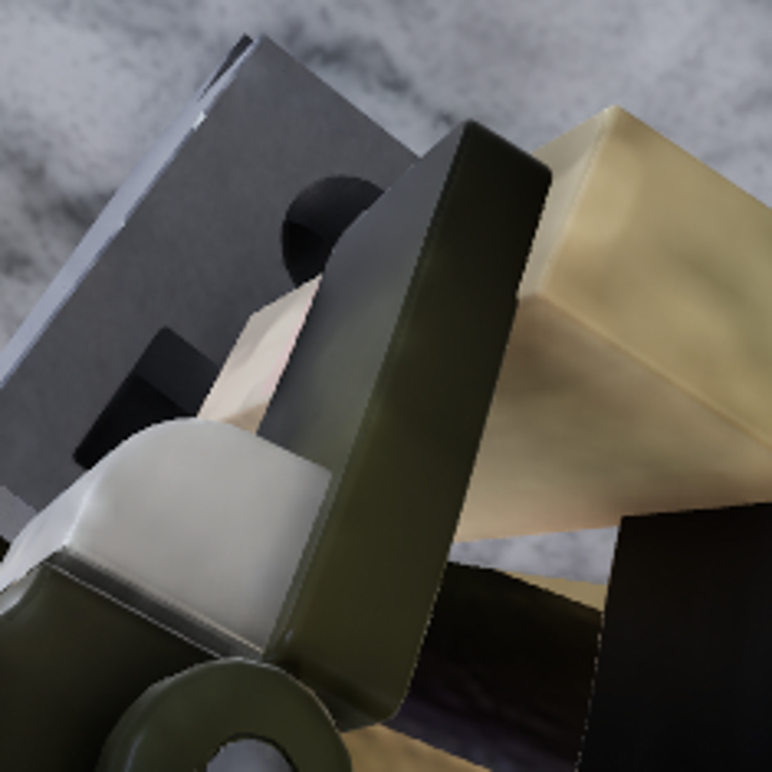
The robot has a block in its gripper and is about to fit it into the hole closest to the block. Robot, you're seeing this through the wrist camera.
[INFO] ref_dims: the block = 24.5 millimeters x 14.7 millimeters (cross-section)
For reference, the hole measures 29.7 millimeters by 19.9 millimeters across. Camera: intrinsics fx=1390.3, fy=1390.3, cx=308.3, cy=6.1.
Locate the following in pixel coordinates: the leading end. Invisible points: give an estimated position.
(314, 430)
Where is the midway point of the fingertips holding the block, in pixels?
(609, 303)
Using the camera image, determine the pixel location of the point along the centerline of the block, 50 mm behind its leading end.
(544, 357)
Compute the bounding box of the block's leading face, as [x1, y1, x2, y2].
[187, 312, 434, 553]
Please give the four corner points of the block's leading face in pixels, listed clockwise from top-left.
(251, 312), (434, 429), (380, 553), (187, 432)
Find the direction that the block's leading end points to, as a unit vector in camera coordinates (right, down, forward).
[-0.35, 0.37, 0.86]
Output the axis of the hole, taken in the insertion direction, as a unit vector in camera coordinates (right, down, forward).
[-0.36, 0.37, 0.85]
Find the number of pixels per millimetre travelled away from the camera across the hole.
7.8
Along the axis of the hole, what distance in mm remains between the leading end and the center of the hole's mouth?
27.1 mm
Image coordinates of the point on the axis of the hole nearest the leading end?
(290, 437)
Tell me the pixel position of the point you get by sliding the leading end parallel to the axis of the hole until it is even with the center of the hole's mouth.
(234, 455)
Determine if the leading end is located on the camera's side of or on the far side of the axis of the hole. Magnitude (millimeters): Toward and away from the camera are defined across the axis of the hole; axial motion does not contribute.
Far side, 2.9 mm
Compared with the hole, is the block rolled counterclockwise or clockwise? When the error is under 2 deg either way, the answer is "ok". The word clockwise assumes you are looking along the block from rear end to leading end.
Counterclockwise
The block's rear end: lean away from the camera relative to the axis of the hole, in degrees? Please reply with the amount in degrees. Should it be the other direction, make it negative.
-1
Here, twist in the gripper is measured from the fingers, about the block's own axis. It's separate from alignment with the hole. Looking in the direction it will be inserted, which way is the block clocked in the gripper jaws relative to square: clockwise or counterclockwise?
Clockwise
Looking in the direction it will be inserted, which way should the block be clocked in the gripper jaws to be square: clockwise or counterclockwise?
Counterclockwise
